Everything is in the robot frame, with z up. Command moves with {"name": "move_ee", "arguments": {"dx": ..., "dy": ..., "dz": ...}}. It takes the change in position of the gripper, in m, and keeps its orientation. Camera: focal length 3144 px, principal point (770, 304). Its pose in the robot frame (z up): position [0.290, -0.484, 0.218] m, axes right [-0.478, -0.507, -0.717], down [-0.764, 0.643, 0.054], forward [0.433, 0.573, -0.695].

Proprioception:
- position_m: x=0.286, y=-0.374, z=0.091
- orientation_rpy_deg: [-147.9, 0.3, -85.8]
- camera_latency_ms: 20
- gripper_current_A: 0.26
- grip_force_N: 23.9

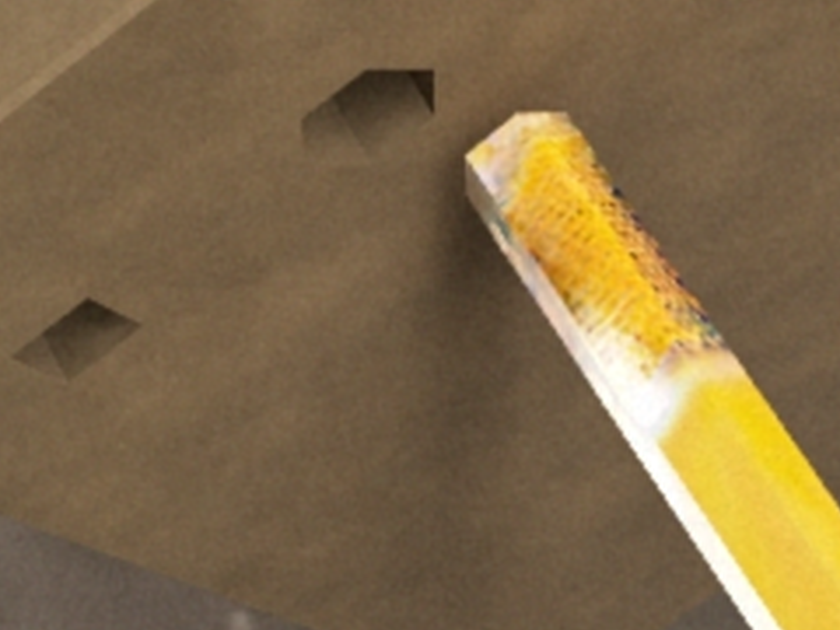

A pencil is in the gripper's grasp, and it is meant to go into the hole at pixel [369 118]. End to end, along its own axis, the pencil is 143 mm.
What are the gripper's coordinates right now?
x=0.286, y=-0.374, z=0.091

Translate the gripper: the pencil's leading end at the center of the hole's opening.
{"name": "move_ee", "arguments": {"dx": 0.003, "dy": 0.000, "dz": 0.009}}
